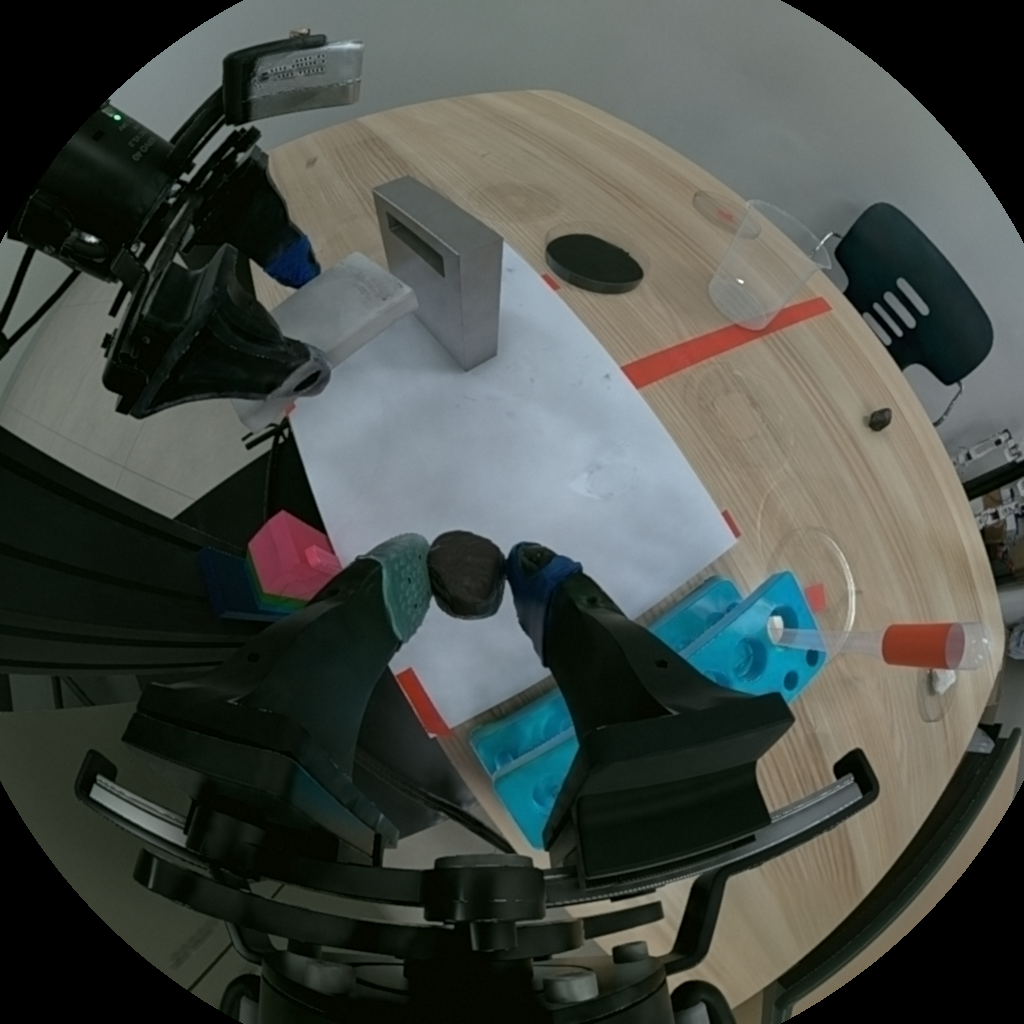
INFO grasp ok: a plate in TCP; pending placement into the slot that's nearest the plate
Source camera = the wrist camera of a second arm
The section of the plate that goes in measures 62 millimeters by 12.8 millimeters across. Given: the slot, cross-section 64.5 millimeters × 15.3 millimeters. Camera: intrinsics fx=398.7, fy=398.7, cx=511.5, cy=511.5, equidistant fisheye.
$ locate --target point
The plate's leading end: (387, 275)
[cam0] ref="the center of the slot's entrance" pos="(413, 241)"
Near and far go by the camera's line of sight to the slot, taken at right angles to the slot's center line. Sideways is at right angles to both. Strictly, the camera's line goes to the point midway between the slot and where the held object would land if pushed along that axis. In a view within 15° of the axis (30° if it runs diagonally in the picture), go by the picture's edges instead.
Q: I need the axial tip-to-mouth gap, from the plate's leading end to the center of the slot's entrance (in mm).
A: 21.1 mm
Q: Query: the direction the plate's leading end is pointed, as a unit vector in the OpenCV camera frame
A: [0.74, -0.65, 0.17]
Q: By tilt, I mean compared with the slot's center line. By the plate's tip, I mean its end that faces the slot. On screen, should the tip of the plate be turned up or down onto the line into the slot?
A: down
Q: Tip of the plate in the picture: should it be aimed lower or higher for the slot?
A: lower
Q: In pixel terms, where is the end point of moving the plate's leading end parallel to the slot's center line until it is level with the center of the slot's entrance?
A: (421, 259)
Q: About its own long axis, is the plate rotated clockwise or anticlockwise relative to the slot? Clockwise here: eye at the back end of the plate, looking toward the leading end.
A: Anticlockwise
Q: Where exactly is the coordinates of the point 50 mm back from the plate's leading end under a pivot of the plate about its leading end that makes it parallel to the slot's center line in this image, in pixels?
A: (303, 321)
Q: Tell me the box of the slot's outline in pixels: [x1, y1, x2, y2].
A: [385, 210, 445, 279]
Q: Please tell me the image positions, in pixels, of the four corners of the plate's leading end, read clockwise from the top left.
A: (358, 249), (415, 288), (421, 306), (365, 264)
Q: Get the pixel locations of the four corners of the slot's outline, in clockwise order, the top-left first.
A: (385, 210), (443, 256), (445, 279), (389, 230)
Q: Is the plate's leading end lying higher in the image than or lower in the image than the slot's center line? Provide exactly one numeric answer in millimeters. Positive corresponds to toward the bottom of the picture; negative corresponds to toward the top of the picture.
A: 11.4
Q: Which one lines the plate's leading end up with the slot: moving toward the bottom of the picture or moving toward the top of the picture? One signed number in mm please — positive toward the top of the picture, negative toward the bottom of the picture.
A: 11.4
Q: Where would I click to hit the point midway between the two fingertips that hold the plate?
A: (326, 330)
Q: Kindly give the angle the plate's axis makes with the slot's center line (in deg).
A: 6°
